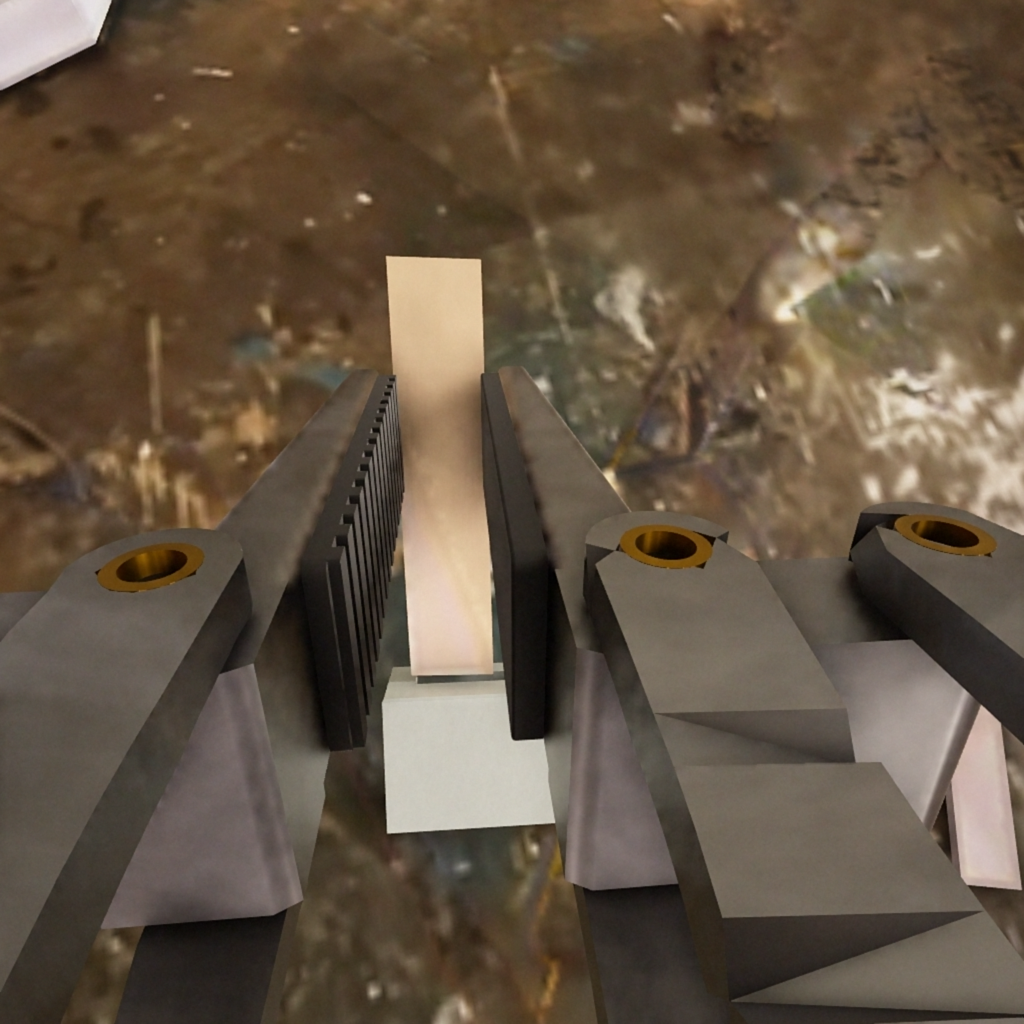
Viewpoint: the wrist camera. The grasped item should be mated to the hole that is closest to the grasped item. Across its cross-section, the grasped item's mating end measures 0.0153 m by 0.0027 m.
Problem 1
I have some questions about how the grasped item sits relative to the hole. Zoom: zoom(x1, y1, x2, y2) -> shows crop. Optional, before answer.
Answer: zoom(270, 370, 660, 760)
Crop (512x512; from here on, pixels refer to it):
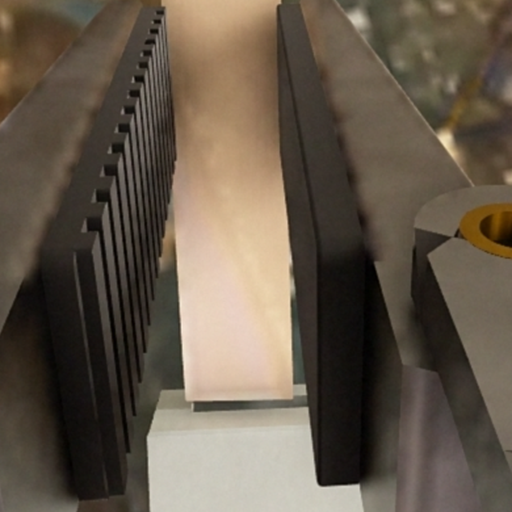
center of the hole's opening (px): [252, 403]
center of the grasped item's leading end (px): [240, 397]
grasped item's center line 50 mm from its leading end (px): [226, 42]
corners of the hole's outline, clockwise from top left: [193, 400], [311, 394], [314, 406], [190, 412]
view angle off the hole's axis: 70 degrees
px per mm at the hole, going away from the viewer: 2.5
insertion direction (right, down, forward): [0.02, 0.99, 0.11]
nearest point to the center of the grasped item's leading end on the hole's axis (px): [252, 392]
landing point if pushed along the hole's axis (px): [240, 408]

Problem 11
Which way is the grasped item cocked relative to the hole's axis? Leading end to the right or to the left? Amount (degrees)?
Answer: right, 1 degree

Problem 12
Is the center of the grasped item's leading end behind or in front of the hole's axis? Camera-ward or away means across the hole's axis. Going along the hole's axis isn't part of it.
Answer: in front

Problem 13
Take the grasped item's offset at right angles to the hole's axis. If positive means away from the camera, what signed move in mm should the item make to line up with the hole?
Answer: +1.9 mm

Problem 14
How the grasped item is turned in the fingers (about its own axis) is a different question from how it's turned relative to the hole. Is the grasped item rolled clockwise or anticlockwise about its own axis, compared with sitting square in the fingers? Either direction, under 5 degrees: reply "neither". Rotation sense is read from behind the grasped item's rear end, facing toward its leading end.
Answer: neither

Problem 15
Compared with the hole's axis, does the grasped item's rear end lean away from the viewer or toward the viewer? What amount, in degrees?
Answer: toward, 3 degrees

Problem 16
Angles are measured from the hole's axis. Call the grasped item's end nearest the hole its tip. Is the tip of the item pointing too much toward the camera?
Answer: No
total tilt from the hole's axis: 4 degrees
